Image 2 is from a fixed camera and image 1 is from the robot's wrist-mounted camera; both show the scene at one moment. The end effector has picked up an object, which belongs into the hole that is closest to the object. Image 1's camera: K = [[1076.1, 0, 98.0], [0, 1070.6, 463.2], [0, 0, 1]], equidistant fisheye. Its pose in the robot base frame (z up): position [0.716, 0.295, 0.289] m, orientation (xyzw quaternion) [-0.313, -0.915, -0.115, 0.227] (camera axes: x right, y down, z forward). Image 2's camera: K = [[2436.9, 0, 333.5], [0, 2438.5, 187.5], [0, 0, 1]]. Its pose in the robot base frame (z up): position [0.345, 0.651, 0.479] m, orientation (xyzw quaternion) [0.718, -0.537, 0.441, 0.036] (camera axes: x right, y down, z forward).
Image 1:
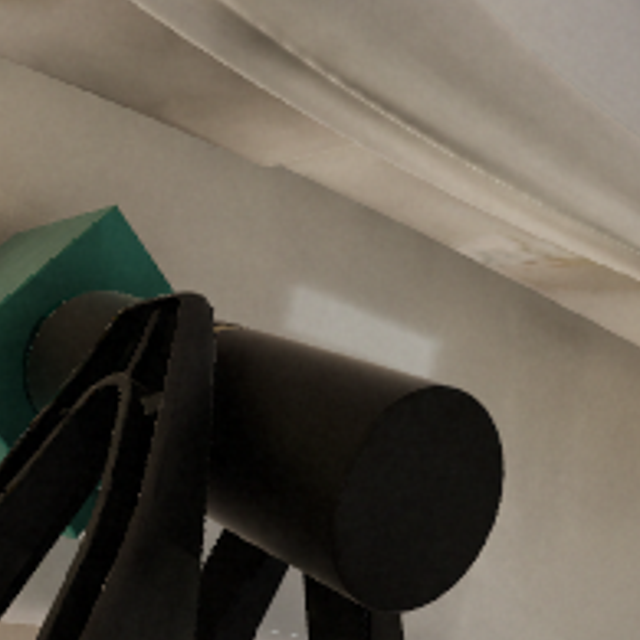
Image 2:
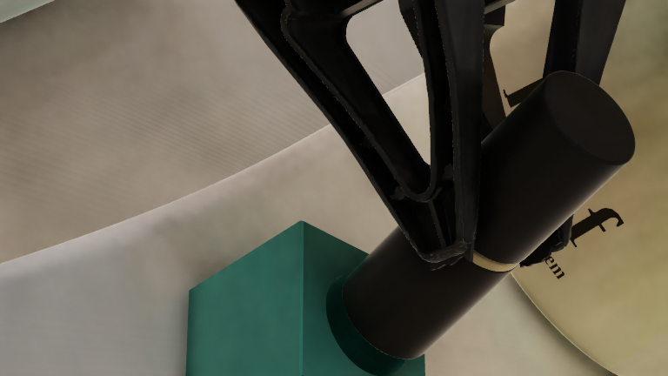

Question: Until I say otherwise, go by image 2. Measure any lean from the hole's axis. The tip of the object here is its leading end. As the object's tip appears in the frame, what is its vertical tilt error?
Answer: Tip tilted down
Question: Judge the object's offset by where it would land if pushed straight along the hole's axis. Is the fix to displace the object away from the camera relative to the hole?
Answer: No
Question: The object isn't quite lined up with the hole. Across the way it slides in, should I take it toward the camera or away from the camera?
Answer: toward
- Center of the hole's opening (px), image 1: x=92, y=369
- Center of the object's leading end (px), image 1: x=96, y=366
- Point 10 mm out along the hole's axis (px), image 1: x=123, y=369
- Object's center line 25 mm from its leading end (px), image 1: x=178, y=400
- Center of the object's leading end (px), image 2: x=385, y=314
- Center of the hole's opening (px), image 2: x=367, y=324
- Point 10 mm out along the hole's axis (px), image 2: x=397, y=306
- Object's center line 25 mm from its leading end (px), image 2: x=451, y=251
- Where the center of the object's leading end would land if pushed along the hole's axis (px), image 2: x=371, y=322
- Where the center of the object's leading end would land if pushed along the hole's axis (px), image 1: x=83, y=366
